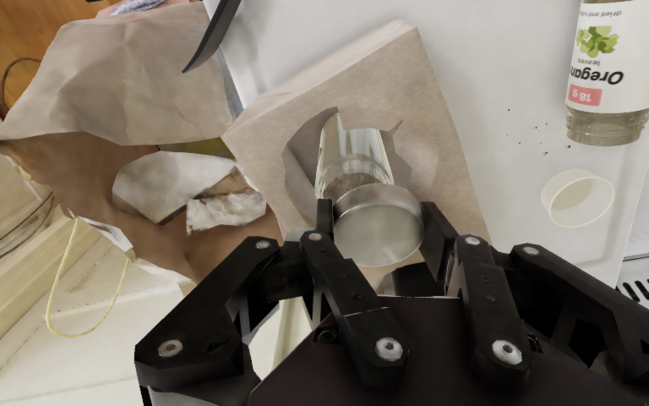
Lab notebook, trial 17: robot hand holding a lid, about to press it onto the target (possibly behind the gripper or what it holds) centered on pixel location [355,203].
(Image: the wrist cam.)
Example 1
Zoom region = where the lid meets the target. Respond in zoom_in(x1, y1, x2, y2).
zoom_in(260, 100, 460, 300)
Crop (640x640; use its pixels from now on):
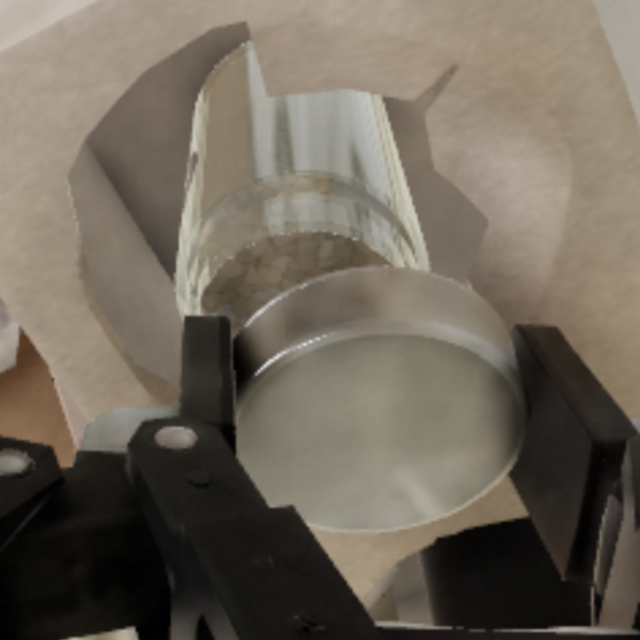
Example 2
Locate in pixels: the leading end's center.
(366, 378)
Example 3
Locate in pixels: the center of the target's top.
(305, 330)
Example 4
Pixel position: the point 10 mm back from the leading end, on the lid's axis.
(374, 425)
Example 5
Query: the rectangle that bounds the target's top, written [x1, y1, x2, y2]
[183, 221, 428, 427]
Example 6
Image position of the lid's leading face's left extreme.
(222, 396)
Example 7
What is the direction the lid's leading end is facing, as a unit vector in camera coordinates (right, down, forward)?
[-0.01, -0.66, 0.76]
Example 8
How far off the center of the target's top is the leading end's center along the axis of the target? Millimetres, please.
9 mm
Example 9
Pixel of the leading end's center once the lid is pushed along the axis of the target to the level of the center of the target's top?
(361, 347)
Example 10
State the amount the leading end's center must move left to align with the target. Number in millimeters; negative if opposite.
8
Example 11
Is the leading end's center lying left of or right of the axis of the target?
Right
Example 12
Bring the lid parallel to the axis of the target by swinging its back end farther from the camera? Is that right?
No
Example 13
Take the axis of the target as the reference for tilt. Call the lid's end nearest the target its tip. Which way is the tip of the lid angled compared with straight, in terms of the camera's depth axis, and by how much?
Toward the camera, 9°
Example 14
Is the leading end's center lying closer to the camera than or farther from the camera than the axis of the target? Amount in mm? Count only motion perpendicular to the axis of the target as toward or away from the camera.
4 mm farther
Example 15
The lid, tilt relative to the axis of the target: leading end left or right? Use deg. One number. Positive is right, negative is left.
-1
